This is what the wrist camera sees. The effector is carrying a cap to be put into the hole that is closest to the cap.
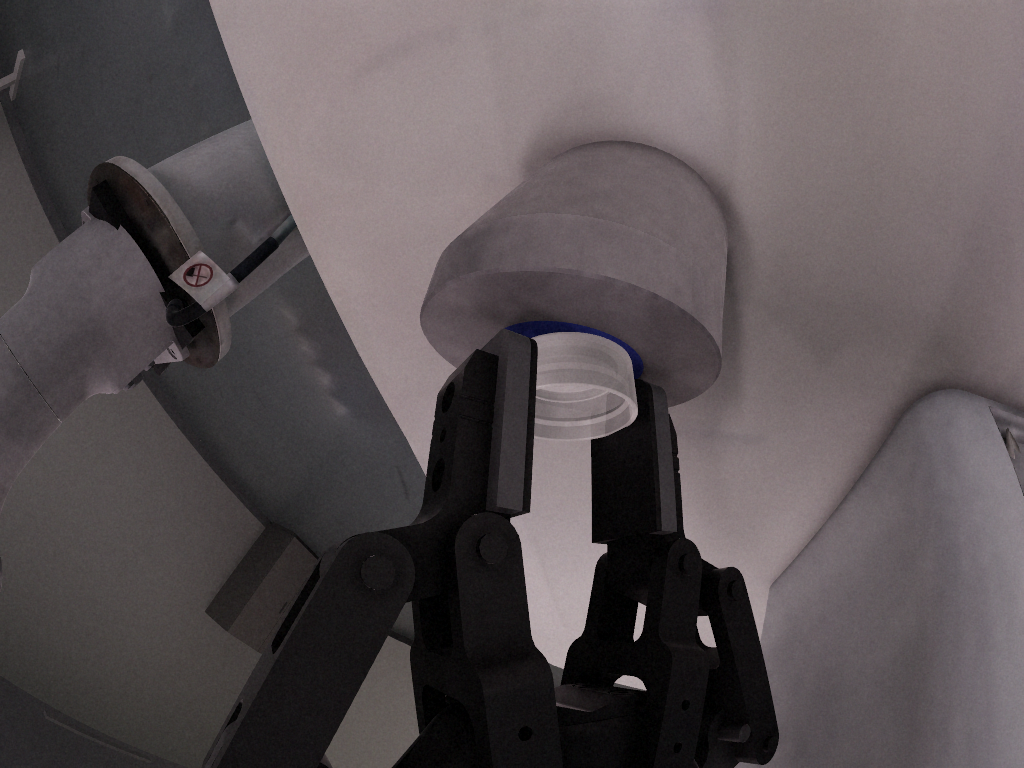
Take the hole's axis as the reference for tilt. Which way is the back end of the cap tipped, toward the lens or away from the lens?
Toward the lens
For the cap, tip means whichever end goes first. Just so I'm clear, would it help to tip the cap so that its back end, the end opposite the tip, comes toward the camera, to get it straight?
No
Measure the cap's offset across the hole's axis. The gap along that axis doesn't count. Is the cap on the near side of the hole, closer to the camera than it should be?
Yes
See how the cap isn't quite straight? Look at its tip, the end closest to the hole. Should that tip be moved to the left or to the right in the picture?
Right
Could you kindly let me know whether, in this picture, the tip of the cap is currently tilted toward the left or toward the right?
The tip is tilted toward the left.
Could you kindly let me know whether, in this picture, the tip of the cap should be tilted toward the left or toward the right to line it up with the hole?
The tip should be tilted toward the right.
